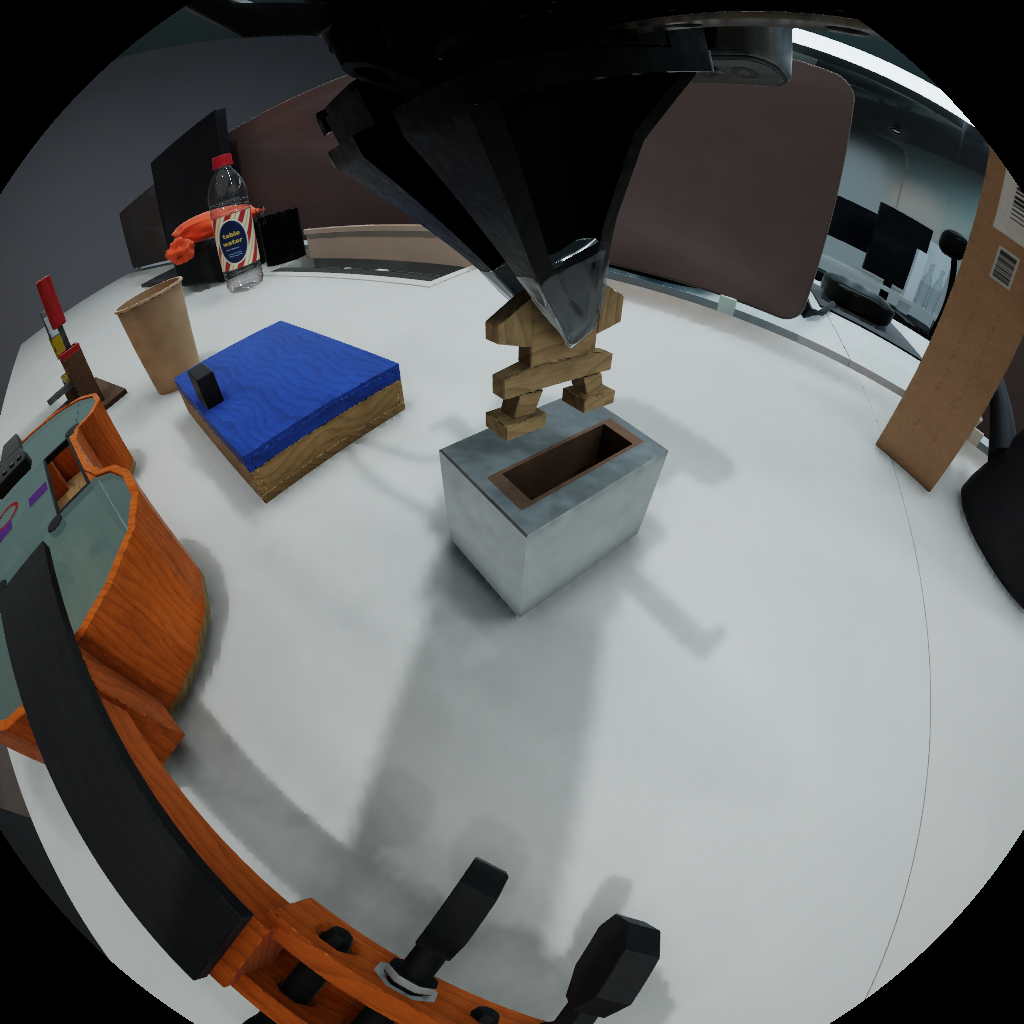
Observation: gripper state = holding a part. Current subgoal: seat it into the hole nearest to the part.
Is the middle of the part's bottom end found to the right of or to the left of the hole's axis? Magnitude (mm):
left, 8.0 mm
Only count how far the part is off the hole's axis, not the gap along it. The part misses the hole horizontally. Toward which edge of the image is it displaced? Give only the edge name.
left
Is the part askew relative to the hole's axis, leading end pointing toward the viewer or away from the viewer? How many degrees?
toward, 6°
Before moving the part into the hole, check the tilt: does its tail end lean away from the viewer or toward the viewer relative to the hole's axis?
away
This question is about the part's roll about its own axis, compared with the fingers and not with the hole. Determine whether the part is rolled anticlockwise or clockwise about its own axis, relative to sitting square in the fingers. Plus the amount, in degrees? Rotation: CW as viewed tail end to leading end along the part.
clockwise, 1°
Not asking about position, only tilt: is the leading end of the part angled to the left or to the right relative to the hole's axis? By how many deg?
right, 2°
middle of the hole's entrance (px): (572, 457)
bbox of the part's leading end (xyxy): [485, 391, 613, 441]
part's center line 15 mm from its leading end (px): (557, 370)
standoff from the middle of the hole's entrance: 17.7 mm
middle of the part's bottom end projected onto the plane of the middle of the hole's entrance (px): (549, 454)
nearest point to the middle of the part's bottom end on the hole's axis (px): (578, 416)
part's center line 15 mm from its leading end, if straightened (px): (558, 373)
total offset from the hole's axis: 8.0 mm
